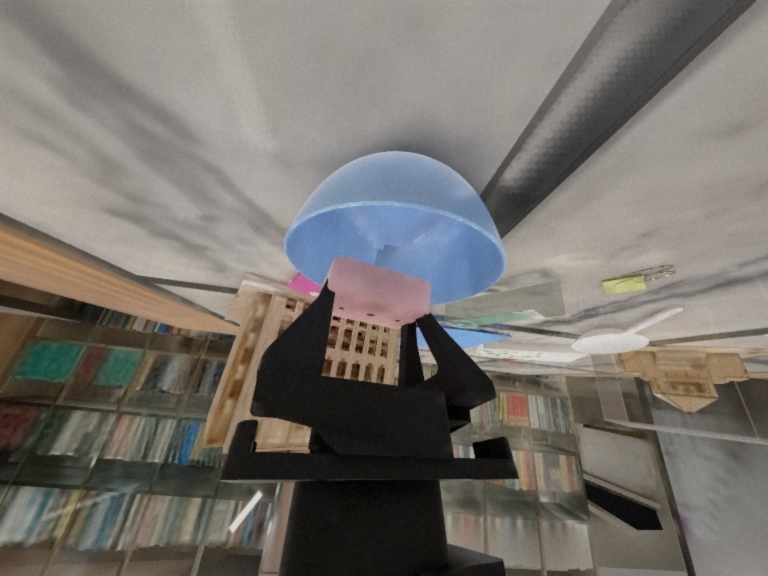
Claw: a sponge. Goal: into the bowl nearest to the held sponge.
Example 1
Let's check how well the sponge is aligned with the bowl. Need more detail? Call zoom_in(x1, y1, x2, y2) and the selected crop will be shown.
zoom_in(120, 10, 570, 460)
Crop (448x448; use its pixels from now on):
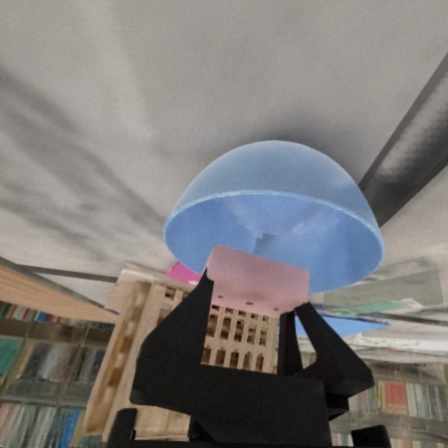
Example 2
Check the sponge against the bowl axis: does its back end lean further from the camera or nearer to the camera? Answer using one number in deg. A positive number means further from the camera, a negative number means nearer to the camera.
-4
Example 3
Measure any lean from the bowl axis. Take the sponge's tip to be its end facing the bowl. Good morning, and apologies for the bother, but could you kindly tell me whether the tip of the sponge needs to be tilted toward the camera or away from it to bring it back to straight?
Toward
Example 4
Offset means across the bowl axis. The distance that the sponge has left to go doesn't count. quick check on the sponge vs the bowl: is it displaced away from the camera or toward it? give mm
toward the camera, 7 mm
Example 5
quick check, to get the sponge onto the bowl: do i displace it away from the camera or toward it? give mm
away from the camera, 7 mm
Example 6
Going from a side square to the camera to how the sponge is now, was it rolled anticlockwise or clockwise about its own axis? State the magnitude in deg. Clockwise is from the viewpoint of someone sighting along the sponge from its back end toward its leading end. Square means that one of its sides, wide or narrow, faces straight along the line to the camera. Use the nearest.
17 degrees clockwise
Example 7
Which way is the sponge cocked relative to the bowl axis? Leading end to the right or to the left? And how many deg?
0 degrees
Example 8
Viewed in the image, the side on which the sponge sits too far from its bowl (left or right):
Left
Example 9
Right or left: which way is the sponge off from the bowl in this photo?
It's off to the left.
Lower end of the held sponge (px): (253, 269)
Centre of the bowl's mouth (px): (270, 262)
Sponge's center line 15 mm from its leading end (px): (251, 289)
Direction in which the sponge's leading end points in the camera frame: [0.10, -0.90, 0.42]
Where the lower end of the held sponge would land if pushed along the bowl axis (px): (255, 256)
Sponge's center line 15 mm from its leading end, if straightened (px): (251, 290)
